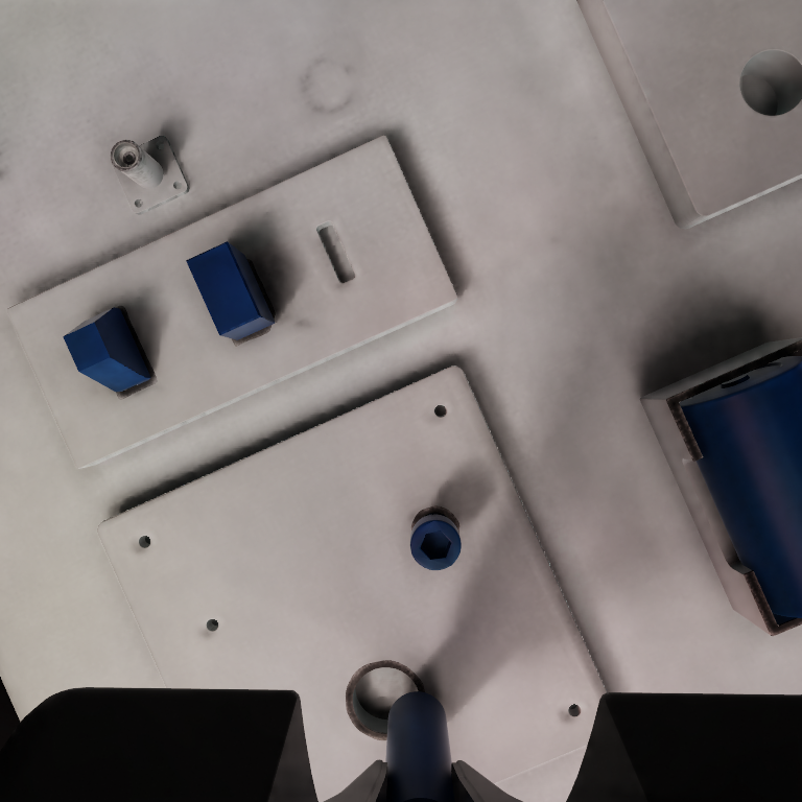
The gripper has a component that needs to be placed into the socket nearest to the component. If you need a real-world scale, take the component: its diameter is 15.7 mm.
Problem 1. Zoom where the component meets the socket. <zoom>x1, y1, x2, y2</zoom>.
<zoom>290, 552, 540, 802</zoom>
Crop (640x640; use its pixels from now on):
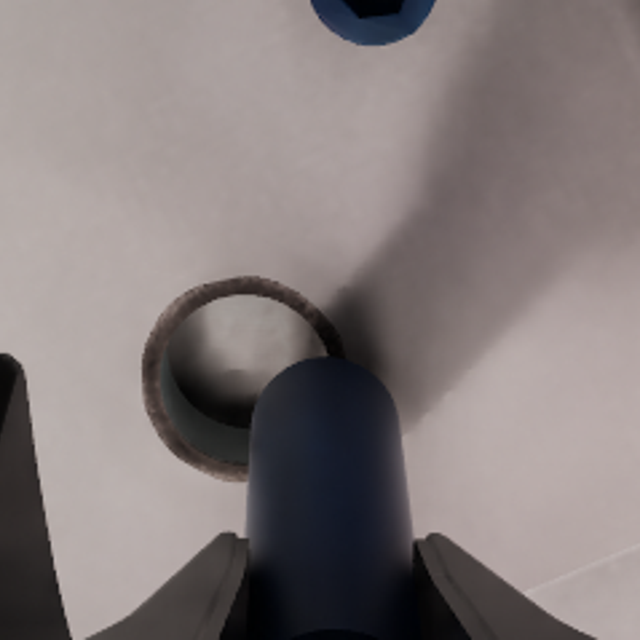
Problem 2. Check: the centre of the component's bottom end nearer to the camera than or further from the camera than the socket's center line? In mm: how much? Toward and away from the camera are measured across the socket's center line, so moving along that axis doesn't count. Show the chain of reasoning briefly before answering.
Leading end at (325, 429), socket at (245, 380)
Gap along the axis ≈ 4.5 mm
Pushed straight in, it lands at (325, 409)
Its miss has a component of 24.6 px further from the camera
Scale that way ≈ 9.24 px/mm
Offset = 24.6 / 9.24 = 2.7 mm
=> further, 2.7 mm
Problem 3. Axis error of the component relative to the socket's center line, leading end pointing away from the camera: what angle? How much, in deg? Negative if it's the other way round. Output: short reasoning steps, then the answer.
If it were straight, the component would be seen about 27° from end-on
It's seen about 25° from end-on
Its tail end leans 27 - 25 = 2° nearer to the camera, so its leading end points further from the camera
=> +2
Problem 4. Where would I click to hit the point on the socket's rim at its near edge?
(249, 293)
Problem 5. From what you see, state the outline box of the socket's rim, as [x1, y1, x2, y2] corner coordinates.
[160, 295, 331, 465]
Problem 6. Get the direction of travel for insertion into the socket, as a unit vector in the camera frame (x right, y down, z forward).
[0.02, -0.01, 1.00]
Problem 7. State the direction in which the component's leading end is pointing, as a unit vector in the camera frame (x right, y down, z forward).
[0.01, 0.01, 1.00]
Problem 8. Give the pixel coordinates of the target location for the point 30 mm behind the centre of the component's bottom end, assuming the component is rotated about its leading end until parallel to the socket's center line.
(326, 600)
